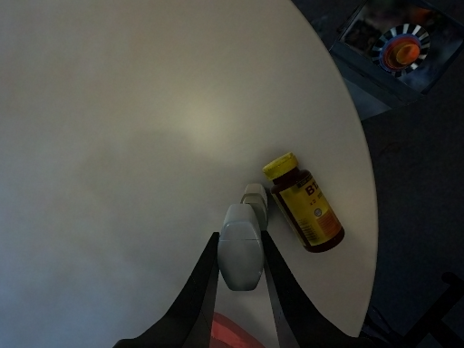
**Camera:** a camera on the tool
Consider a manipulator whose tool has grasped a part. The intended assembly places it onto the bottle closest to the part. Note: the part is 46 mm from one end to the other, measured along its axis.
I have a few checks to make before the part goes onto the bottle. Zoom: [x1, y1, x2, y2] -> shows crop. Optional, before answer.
[200, 180, 300, 280]
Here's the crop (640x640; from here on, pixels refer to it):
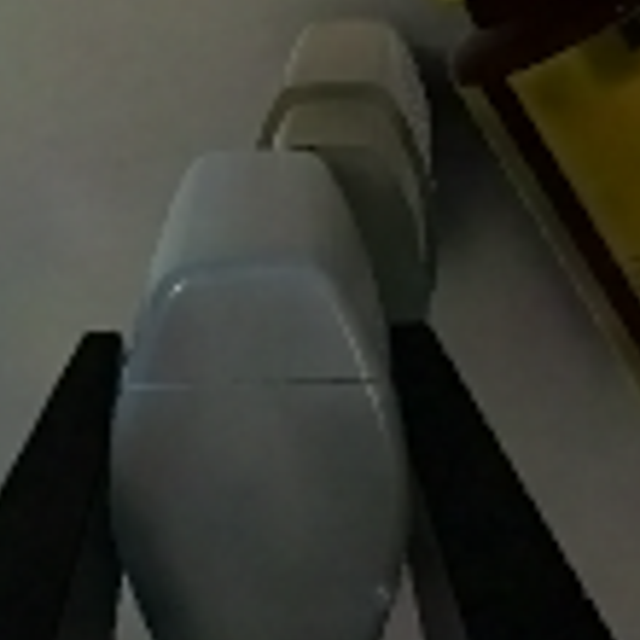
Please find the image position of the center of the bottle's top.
[333, 296]
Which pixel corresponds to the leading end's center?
[263, 324]
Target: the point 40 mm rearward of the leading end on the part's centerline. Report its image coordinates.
[260, 468]
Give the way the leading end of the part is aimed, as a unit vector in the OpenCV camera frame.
[0.05, -0.10, 0.99]
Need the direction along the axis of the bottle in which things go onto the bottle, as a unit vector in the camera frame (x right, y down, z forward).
[0.13, -0.10, 0.99]
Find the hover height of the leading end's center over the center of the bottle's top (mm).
4.6 mm
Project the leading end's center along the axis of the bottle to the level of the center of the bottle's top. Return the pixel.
[266, 311]
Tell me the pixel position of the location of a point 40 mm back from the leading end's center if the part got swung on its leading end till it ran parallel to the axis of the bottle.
[228, 469]
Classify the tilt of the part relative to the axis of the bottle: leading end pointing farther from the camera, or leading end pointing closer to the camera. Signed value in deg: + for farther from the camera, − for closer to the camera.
1.1
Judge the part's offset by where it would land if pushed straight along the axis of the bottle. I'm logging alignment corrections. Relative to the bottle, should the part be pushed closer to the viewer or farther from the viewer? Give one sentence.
It should be pushed closer to the viewer.
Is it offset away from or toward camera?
Away
